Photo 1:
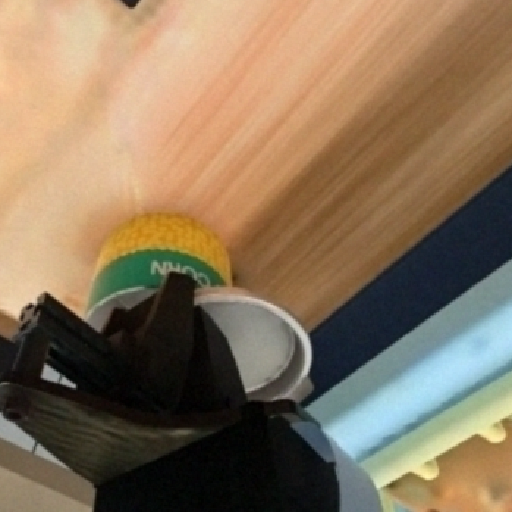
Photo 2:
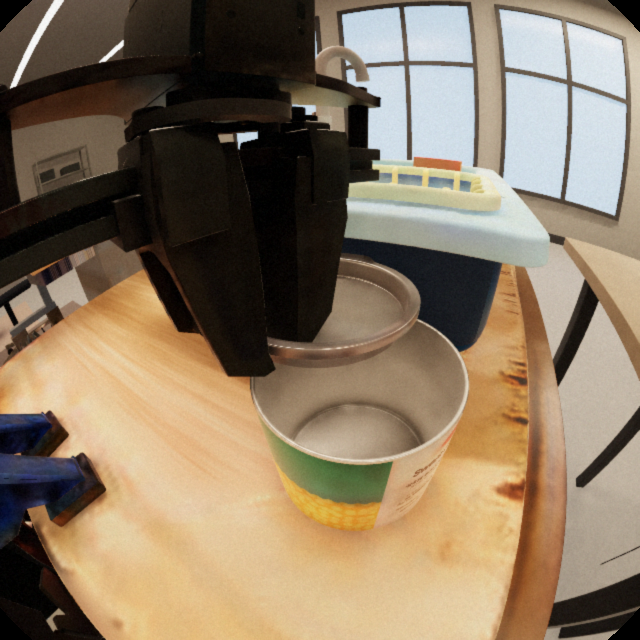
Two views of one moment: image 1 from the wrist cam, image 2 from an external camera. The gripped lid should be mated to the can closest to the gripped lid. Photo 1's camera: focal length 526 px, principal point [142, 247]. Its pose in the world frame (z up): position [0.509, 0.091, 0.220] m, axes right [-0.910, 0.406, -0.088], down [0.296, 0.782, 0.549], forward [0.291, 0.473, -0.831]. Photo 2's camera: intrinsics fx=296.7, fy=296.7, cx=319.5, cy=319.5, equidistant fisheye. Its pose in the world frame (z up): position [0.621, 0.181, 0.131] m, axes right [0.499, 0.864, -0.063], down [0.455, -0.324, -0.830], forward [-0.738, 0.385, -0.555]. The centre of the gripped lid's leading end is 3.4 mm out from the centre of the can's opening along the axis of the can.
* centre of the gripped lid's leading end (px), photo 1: [218, 343]
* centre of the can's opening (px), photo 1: [156, 350]
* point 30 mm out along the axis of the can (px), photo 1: [150, 415]
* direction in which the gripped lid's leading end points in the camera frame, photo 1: [0.06, -0.59, 0.81]
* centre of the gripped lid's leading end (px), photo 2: [319, 313]
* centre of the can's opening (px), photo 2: [360, 364]
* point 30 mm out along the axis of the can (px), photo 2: [361, 260]
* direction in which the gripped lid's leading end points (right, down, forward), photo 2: [0.02, 0.85, 0.52]
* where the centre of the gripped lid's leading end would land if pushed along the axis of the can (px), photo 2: [320, 322]
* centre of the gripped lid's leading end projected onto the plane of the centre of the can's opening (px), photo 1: [218, 337]
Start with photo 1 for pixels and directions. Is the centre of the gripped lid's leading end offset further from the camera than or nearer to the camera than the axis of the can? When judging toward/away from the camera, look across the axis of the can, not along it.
nearer
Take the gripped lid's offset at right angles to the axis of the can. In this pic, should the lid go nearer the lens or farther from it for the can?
Farther
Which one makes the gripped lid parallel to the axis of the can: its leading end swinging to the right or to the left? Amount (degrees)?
2° right
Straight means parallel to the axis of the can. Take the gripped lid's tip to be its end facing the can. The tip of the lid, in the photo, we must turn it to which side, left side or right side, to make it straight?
right
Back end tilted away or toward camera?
away
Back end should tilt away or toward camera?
toward
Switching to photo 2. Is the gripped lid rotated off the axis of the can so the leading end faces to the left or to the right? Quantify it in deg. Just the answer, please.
2° left
